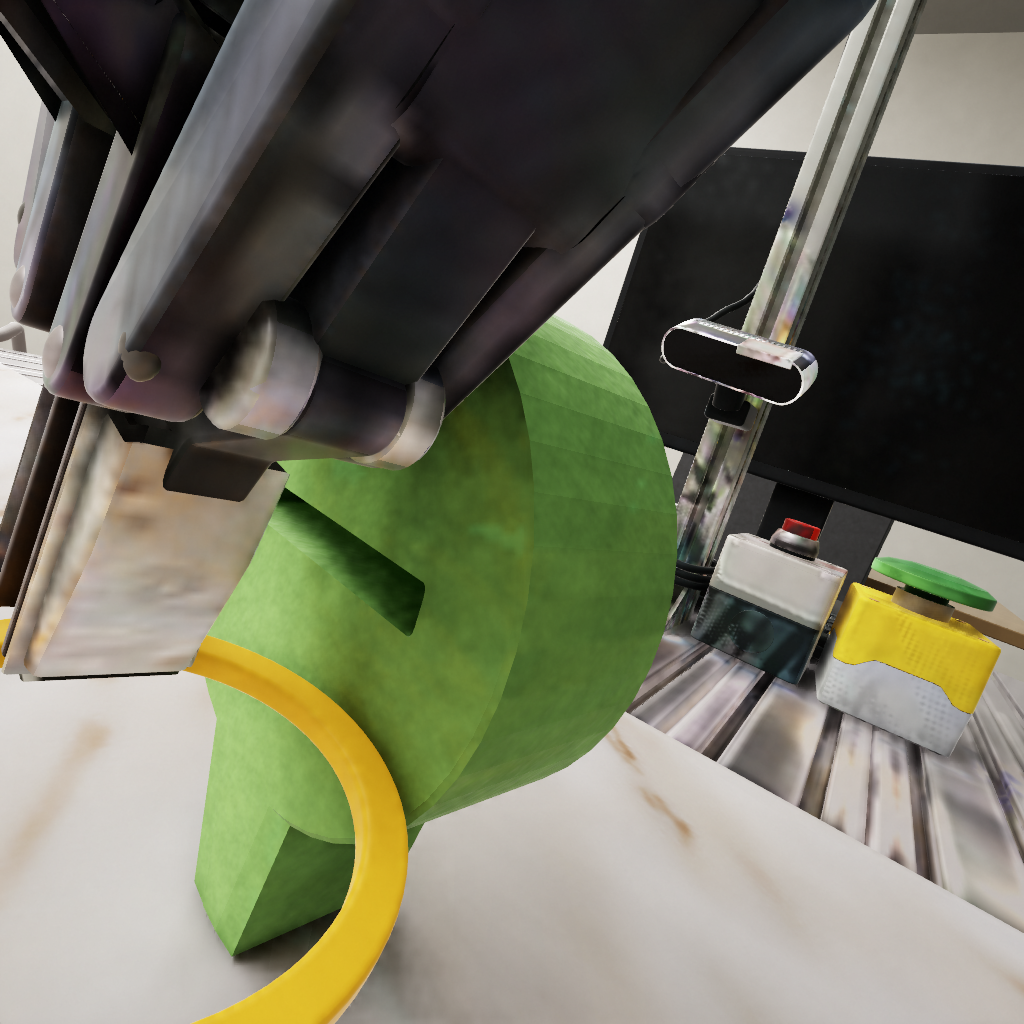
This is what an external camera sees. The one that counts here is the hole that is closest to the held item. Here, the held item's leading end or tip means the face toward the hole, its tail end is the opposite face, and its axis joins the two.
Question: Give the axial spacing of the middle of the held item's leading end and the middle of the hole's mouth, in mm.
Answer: 0.5
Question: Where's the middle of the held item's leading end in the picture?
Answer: [369, 753]
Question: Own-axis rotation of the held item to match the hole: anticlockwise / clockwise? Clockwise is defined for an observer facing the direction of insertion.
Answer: Anticlockwise
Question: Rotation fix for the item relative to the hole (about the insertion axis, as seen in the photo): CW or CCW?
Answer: CCW
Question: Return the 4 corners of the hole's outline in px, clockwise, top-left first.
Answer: [240, 456], [427, 585], [411, 639], [231, 494]
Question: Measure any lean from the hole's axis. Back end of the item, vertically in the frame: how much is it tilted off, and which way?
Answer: 4.1°, up
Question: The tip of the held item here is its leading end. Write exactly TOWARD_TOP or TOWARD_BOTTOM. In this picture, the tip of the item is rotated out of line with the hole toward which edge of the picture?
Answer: TOWARD_BOTTOM
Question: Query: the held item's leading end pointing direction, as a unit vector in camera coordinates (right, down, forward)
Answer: [0.64, 0.16, 0.75]
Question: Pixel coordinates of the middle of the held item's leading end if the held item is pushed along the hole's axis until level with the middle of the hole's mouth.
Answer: [372, 753]
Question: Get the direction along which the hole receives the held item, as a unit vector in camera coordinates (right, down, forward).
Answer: [0.67, 0.08, 0.74]
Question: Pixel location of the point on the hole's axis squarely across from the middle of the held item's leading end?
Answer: [307, 531]
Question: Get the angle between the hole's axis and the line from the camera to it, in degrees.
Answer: 59.8
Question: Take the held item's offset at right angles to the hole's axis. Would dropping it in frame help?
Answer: No
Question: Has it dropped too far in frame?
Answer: Yes
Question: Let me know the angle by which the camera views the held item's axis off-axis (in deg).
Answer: 52.2
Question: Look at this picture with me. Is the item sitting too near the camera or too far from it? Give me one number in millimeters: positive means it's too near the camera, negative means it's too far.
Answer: +15.7 mm
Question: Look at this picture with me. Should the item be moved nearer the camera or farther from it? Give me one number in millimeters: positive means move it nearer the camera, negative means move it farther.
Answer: -15.7 mm
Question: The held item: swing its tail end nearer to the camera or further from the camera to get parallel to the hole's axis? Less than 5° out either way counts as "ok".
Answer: ok
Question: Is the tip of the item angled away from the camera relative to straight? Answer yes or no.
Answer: yes
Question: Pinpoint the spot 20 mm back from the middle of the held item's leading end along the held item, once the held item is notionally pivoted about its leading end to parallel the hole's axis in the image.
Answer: [229, 788]
